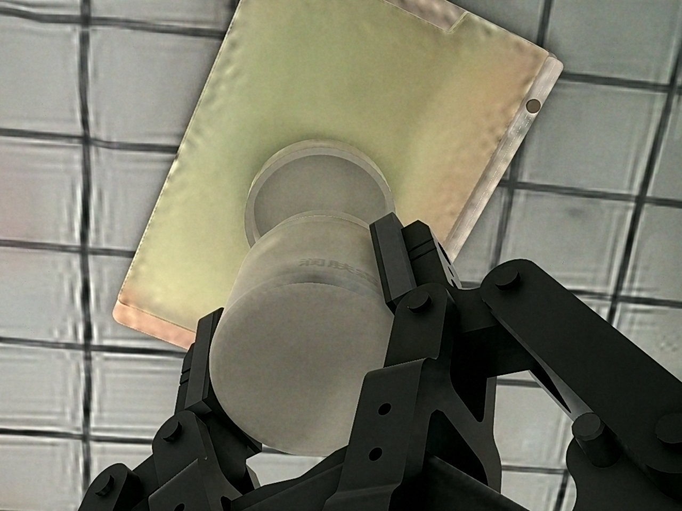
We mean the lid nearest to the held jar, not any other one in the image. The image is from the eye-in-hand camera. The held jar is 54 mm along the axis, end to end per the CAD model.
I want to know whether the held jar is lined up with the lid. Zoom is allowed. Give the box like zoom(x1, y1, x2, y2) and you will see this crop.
zoom(130, 120, 480, 470)
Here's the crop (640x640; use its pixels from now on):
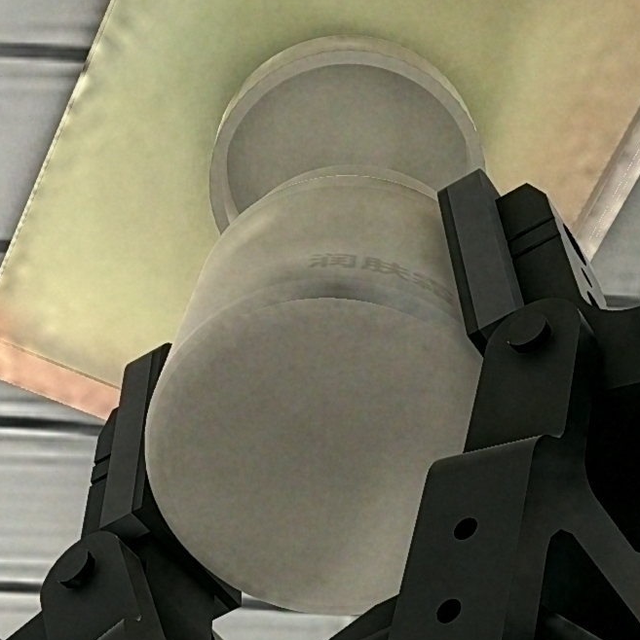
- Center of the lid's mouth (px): [348, 186]
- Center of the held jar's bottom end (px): [355, 287]
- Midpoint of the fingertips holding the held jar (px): [337, 327]
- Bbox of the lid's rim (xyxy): [221, 62, 474, 303]
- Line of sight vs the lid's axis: 18°
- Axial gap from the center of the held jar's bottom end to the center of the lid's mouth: 16.6 mm
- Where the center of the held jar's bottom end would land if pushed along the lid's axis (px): [353, 250]
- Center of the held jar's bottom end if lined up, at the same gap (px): [350, 219]

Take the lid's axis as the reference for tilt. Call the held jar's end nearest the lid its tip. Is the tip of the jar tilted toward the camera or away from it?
toward

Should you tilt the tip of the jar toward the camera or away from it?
away

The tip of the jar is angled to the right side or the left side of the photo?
It is angled to the right side.

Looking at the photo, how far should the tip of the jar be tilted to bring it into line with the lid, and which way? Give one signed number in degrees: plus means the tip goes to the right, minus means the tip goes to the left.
-4°

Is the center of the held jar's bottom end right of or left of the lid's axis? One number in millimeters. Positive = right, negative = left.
0.2

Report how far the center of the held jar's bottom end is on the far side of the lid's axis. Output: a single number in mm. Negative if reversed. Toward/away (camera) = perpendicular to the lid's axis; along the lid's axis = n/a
11.5
